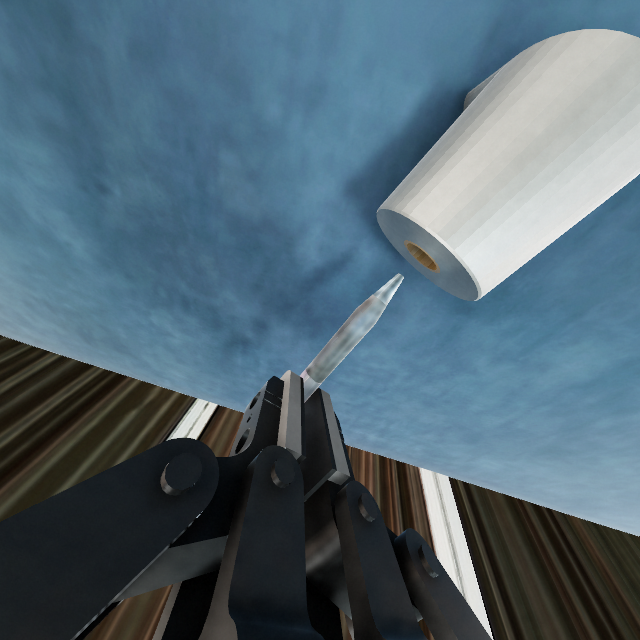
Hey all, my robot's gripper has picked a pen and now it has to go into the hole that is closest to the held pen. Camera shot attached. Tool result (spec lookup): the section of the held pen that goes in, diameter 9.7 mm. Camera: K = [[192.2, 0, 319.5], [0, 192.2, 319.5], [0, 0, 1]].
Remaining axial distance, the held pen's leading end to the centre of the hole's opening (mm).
9 mm
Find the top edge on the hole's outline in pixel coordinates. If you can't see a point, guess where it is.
[407, 243]
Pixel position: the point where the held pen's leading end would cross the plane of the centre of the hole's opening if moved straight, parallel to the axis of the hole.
[419, 257]
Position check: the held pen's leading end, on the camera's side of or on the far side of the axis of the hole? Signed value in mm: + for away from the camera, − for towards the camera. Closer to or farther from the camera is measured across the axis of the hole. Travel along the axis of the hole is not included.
2
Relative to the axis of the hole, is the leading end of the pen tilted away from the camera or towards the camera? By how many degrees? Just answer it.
Away, 7°
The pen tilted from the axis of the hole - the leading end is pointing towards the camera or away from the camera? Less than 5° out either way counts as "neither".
Away
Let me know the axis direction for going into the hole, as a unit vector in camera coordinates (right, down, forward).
[0.66, -0.68, -0.31]
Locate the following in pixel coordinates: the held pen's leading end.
[401, 275]
